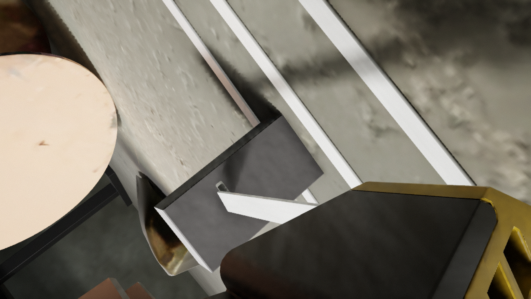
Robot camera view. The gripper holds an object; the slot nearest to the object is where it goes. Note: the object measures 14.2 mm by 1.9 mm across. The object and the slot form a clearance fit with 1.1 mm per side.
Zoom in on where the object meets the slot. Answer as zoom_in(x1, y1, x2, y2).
zoom_in(170, 160, 270, 260)
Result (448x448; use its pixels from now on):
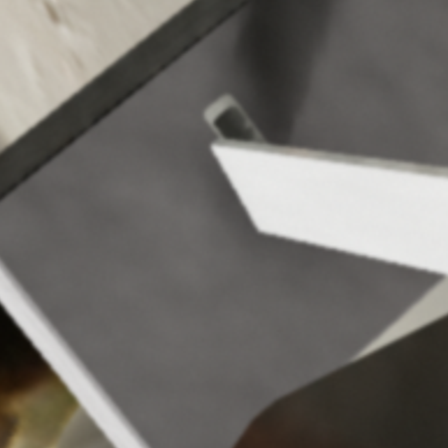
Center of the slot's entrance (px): (257, 158)
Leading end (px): (240, 184)
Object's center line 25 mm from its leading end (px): (312, 197)
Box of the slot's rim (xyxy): [211, 103, 303, 213]
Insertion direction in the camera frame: [-0.36, 0.06, 0.93]
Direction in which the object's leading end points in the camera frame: [-0.44, 0.03, 0.90]
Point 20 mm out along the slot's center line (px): (300, 163)
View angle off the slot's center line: 16°
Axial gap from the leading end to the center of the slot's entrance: 4.2 mm
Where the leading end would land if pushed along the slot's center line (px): (232, 183)
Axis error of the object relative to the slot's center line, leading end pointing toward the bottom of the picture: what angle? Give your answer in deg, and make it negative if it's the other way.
-1
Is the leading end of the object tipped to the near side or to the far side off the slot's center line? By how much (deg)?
Near side, 5°
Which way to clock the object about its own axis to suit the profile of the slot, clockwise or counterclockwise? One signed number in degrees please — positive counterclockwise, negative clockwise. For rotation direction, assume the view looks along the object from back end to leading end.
+7
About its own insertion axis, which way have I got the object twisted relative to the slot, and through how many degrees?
Clockwise, through 7 degrees.
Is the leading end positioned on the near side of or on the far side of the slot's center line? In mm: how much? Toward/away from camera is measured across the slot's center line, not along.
Near side, 3.1 mm
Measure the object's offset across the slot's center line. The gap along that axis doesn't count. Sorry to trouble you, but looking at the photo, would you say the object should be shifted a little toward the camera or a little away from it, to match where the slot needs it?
away
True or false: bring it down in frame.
False
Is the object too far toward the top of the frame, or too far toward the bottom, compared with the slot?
Too far toward the bottom
